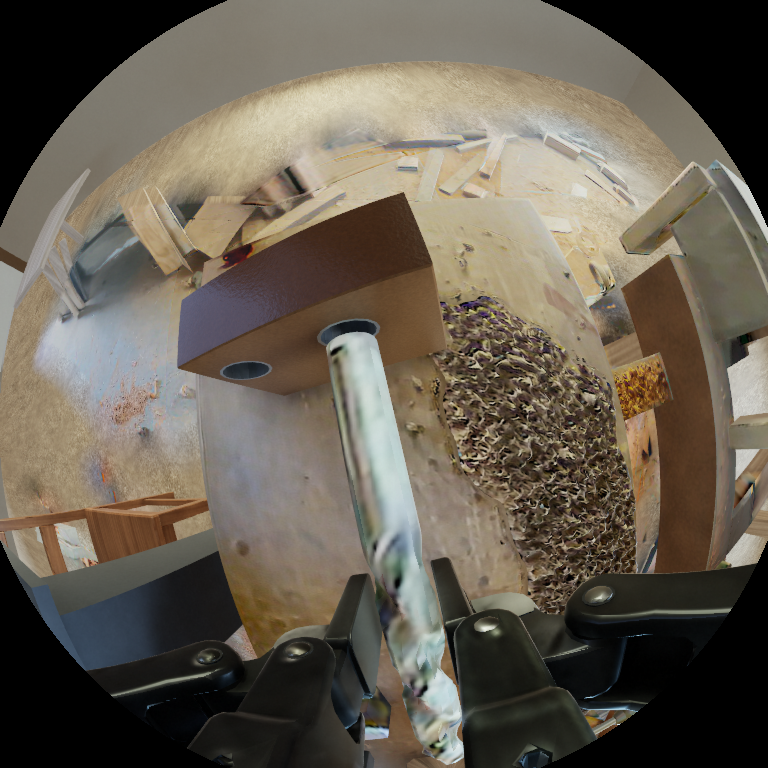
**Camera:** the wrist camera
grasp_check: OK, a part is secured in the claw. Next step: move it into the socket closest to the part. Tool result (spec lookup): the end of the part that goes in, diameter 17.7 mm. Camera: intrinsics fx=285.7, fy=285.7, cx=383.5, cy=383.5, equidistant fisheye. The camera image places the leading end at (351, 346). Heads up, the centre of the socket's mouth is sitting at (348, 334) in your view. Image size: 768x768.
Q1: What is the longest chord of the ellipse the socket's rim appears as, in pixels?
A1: 57

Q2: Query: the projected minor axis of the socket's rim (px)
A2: 23

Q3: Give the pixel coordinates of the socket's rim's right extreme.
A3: (376, 328)

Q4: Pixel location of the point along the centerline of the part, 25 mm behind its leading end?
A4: (364, 414)

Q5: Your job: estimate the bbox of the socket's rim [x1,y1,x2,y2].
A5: [320, 320, 376, 345]

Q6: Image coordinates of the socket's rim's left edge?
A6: (320, 339)

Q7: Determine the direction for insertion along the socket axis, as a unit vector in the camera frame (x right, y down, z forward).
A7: [-0.21, -0.95, 0.22]

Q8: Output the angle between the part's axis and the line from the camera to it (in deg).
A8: 60

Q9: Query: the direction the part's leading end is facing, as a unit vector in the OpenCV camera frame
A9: [-0.21, -0.91, 0.36]

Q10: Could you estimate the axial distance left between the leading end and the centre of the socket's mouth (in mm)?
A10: 4.9

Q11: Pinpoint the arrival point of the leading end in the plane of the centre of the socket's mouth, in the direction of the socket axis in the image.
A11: (349, 333)

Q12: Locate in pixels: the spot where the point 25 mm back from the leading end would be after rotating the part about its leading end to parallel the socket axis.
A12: (365, 416)

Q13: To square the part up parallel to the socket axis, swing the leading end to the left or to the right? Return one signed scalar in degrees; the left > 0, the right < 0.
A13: 0

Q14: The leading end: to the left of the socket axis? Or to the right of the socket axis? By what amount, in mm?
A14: 0.2 mm right

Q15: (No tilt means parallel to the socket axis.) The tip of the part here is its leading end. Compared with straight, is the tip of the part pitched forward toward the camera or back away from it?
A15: The tip is pitched back away from the camera.

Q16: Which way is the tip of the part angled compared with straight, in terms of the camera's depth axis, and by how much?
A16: Away from the camera, 8°
